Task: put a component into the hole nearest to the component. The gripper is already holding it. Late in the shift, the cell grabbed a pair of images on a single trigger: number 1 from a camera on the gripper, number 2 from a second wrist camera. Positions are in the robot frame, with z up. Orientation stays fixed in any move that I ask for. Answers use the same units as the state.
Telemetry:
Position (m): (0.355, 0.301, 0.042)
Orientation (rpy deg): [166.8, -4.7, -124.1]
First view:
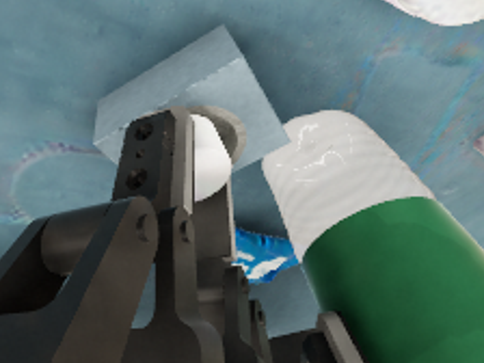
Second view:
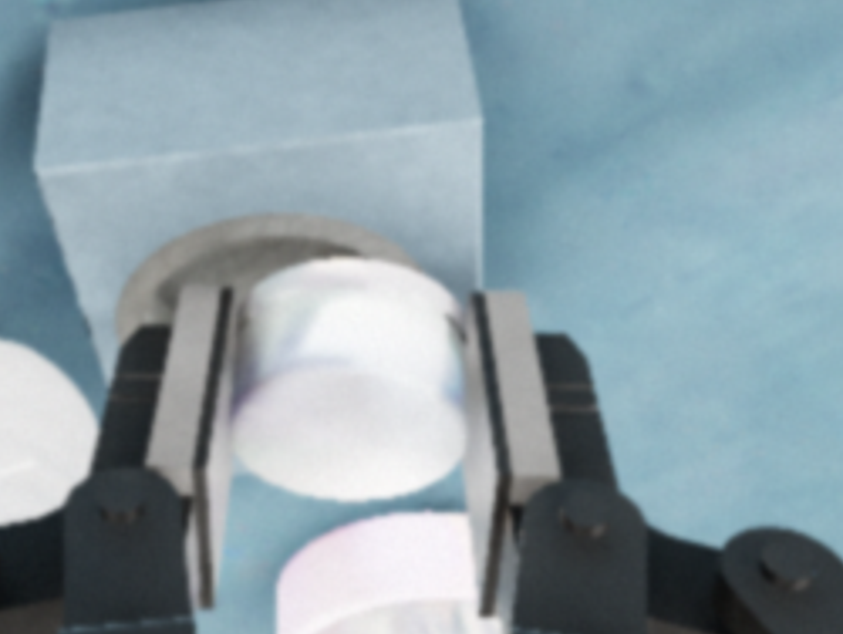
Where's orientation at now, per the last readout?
[166.8, -4.7, -124.1]

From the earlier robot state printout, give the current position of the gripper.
(0.355, 0.301, 0.042)

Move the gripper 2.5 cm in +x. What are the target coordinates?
(0.380, 0.301, 0.042)
